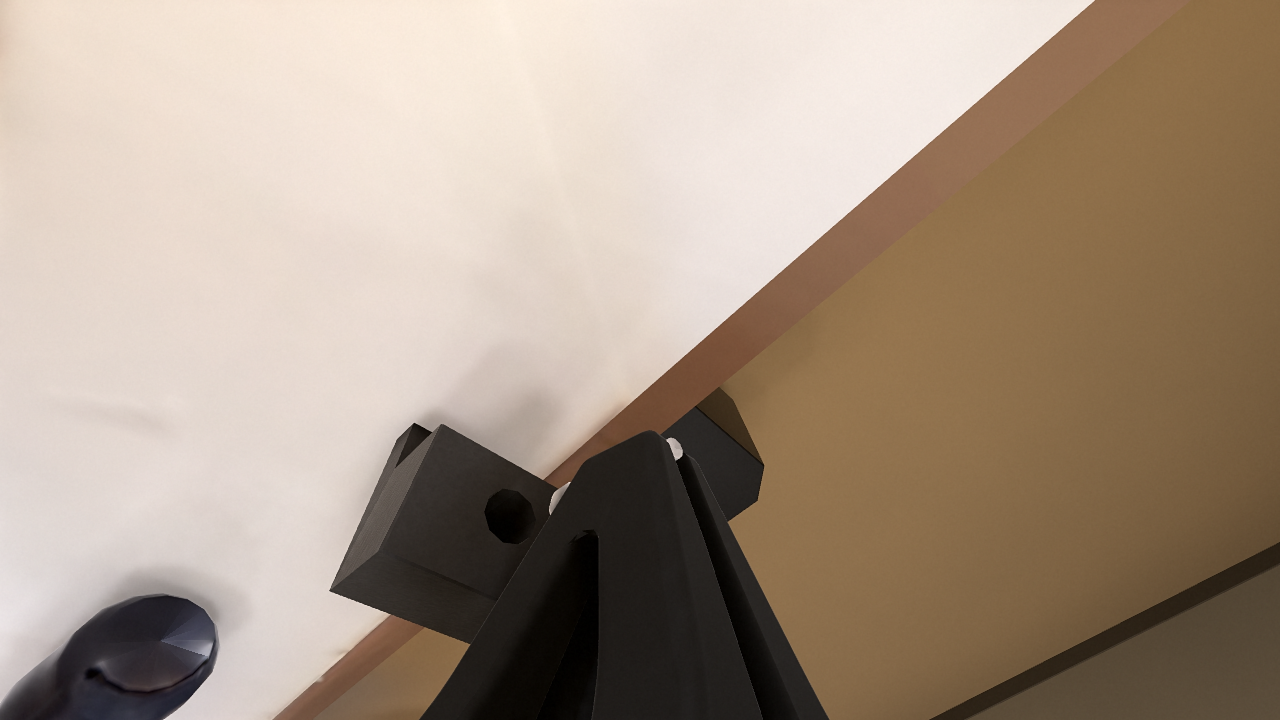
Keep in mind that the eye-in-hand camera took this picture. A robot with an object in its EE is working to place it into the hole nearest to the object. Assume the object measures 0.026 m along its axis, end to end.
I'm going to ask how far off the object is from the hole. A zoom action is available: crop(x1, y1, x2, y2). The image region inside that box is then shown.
crop(410, 470, 600, 660)
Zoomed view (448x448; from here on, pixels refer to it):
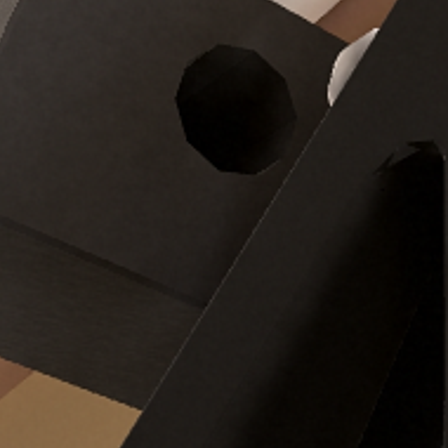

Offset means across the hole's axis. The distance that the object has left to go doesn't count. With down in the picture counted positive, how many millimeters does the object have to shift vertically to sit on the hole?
-4.0 mm

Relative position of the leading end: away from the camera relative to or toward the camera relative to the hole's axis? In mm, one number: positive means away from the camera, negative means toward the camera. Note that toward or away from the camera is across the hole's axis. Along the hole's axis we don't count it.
-5.6

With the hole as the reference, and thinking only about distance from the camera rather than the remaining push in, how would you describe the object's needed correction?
Further from the camera

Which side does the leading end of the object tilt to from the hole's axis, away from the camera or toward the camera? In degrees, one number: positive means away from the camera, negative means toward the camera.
2

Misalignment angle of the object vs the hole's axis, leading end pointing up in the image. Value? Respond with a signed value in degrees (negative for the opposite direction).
1
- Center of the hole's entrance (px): (238, 108)
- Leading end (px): (350, 99)
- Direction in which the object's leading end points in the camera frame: [-0.67, 0.50, 0.55]
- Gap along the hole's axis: 18.1 mm
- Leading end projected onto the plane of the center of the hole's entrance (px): (212, 186)
